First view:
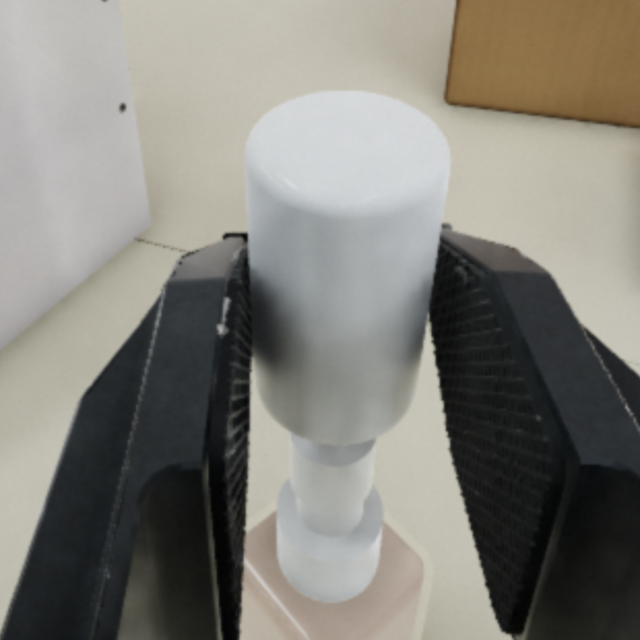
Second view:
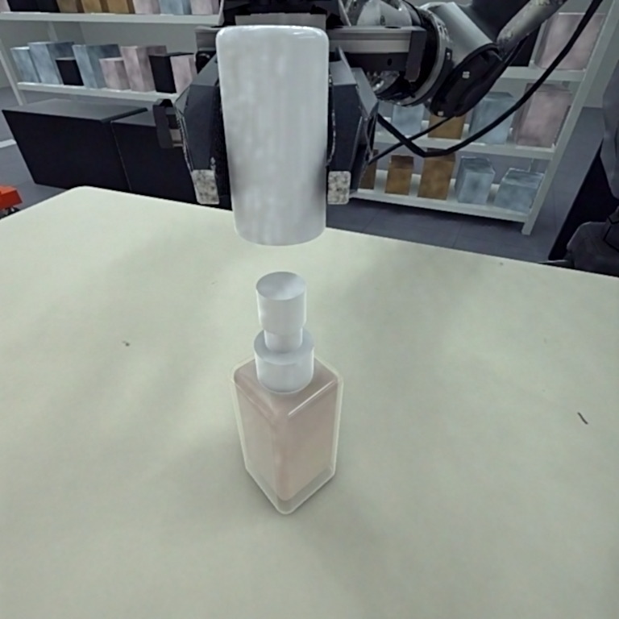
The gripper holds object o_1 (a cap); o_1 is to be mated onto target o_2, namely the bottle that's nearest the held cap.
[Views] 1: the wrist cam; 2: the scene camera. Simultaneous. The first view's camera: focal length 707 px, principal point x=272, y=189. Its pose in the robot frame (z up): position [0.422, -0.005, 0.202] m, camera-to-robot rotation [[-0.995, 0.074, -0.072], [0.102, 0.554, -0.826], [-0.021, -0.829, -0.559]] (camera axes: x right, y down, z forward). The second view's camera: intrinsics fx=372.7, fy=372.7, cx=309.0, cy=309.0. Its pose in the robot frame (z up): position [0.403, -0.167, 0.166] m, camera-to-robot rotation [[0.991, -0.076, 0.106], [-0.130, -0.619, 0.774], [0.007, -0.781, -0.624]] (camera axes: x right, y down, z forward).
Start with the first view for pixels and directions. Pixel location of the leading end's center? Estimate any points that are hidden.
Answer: x=334, y=373

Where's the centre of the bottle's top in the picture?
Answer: x=333, y=425

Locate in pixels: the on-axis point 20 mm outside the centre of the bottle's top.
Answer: x=336, y=338

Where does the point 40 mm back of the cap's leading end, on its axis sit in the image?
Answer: x=346, y=154

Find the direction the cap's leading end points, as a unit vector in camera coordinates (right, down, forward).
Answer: [0.02, 0.78, 0.62]

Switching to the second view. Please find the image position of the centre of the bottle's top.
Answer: x=280, y=282

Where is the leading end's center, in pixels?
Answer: x=280, y=227

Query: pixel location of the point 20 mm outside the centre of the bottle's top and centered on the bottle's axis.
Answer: x=277, y=217

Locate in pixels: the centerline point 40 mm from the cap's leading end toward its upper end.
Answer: x=272, y=44

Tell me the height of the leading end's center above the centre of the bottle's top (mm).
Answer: 15.8 mm

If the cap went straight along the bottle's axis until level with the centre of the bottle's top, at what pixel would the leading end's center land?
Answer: x=282, y=276

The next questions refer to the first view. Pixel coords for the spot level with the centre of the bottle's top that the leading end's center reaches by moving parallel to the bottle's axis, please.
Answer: x=331, y=440

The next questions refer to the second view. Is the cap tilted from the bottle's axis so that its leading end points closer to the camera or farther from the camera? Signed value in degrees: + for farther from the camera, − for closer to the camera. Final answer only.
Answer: -4

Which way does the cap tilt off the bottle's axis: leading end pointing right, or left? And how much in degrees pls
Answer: 0°

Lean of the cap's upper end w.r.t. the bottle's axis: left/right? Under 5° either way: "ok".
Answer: ok

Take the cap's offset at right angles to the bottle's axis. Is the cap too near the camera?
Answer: No

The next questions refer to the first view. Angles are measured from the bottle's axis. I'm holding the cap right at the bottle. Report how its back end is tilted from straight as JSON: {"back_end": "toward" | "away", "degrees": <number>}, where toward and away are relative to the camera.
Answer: {"back_end": "toward", "degrees": 4}
